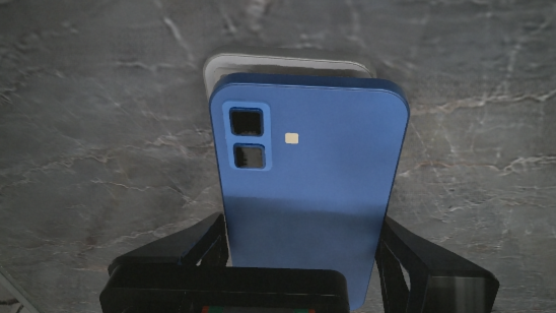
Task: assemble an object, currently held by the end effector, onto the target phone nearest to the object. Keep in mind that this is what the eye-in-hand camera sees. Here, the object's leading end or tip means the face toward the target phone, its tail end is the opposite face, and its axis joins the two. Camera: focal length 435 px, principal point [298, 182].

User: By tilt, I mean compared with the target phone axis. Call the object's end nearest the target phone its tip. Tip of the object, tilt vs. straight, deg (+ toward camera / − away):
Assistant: -4°

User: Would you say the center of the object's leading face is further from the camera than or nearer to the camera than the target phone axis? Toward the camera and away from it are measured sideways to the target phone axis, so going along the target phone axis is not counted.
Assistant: Nearer

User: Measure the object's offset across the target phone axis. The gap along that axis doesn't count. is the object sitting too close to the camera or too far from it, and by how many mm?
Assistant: too close to the camera, 7.1 mm

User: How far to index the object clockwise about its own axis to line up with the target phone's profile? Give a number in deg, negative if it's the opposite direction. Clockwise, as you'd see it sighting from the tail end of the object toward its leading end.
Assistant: -1

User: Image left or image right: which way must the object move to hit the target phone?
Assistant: Image left

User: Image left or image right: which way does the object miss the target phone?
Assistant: Image right
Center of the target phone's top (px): [290, 184]
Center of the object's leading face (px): [304, 214]
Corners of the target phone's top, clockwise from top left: [196, 50], [381, 62], [348, 268], [236, 256]
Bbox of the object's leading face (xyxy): [207, 69, 414, 302]
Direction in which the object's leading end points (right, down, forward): [0.05, -0.70, 0.71]
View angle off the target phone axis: 49°
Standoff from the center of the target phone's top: 23.2 mm
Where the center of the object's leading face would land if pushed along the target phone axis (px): [309, 178]
